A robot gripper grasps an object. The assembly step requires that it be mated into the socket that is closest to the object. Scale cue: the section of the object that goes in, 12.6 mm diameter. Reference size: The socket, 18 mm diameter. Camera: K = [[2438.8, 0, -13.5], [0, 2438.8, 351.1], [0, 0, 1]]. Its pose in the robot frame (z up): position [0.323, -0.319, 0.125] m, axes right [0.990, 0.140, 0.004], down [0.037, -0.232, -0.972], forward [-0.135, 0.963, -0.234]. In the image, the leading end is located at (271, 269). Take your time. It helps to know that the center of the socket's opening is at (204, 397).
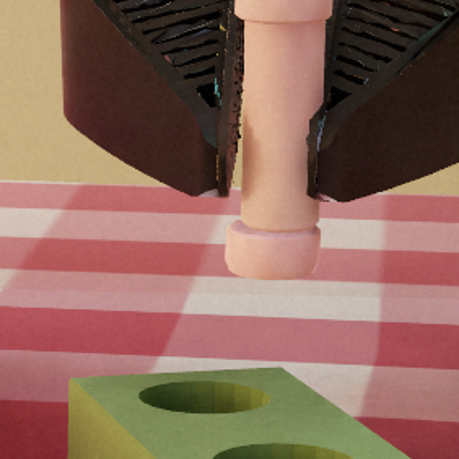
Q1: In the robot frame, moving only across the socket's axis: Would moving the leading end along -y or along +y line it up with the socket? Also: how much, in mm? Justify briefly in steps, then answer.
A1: Move right ≈ -8.6 mm, along [1.00, 0.03, 0.00]
Move farther from the camera ≈ 4.4 mm, along [-0.03, 1.00, 0.00]
y: -8.6 × 0.03 + 4.4 × 1.0 = 4.1 mm
=> 4.1 mm +y

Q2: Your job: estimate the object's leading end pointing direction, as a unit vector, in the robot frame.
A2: [0.00, 0.06, -1.00]

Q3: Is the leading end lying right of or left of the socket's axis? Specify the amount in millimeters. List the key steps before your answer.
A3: Leading end at (271, 269), socket at (204, 397)
Gap along the axis ≈ 19.0 mm
Pushed straight in, it lands at (267, 407)
Its miss has a component of 63.4 px right
Scale that way ≈ 7.36 px/mm
Offset = 63.4 / 7.36 = 8.6 mm
=> 8.6 mm right

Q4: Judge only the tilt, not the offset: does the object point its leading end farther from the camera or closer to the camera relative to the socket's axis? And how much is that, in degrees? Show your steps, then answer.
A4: If it were straight, the object would be seen about 78° from end-on
It's seen about 75° from end-on
Its top leans 78 - 75 = 3° closer to the camera, so its leading end points farther from the camera
=> 3° farther

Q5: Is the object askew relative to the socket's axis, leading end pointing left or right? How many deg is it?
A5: 0°

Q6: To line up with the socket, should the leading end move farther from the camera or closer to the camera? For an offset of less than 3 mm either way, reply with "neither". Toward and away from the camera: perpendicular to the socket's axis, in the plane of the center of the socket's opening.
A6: farther

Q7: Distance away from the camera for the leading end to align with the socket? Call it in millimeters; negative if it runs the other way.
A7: 4.4

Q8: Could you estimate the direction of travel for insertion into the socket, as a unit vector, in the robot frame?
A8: [0.00, 0.00, -1.00]

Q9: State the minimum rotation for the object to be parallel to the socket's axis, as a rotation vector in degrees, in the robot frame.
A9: [-3, 0, 0]
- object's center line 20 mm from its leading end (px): (276, 122)
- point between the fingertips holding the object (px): (266, 170)
